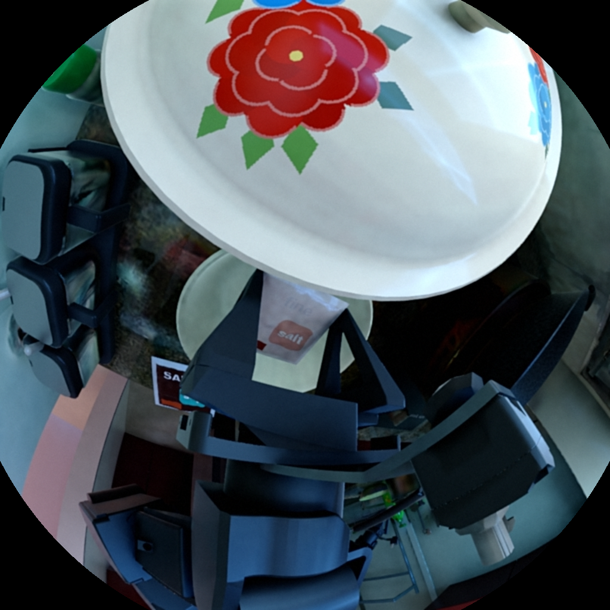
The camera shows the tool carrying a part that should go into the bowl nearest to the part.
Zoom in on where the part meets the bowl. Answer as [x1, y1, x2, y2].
[100, 150, 440, 490]
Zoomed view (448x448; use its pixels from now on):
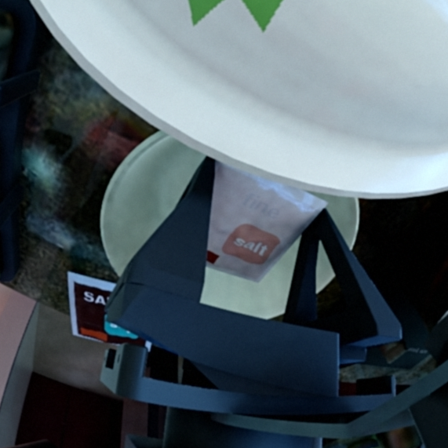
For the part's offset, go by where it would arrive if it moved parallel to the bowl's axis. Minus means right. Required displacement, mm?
6 mm
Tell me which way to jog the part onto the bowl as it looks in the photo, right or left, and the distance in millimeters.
Left, 6 millimeters
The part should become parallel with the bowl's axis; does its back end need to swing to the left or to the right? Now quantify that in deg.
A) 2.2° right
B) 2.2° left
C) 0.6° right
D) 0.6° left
A
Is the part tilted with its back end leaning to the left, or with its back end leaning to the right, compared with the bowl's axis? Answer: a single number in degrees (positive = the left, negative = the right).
2.2
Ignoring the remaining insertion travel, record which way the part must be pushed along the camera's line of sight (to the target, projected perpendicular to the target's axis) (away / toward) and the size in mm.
Away, 21 mm
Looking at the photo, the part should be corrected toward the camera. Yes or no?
No
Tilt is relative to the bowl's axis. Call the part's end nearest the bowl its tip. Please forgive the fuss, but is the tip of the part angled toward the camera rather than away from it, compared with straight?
Yes
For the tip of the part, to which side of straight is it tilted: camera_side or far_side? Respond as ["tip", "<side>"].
["tip", "camera_side"]
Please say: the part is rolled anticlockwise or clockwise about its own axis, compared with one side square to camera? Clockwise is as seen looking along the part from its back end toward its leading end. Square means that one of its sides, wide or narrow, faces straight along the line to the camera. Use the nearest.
clockwise
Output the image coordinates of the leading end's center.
[240, 228]
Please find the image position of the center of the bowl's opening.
[233, 246]
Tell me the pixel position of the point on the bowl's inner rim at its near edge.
[216, 120]
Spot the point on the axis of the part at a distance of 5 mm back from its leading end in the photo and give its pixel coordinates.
[241, 235]
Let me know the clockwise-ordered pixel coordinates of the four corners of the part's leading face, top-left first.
[216, 149], [328, 202], [258, 283], [160, 251]
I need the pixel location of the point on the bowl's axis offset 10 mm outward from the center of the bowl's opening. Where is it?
[234, 257]
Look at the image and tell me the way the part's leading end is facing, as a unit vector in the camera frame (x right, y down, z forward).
[-0.14, -0.60, 0.79]
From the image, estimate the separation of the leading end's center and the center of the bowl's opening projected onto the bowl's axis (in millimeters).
12 mm
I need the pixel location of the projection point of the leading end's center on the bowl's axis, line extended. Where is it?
[234, 259]
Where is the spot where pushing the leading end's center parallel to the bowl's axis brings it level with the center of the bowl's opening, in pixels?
[239, 216]
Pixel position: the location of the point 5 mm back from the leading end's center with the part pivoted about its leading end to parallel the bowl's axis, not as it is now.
[241, 234]
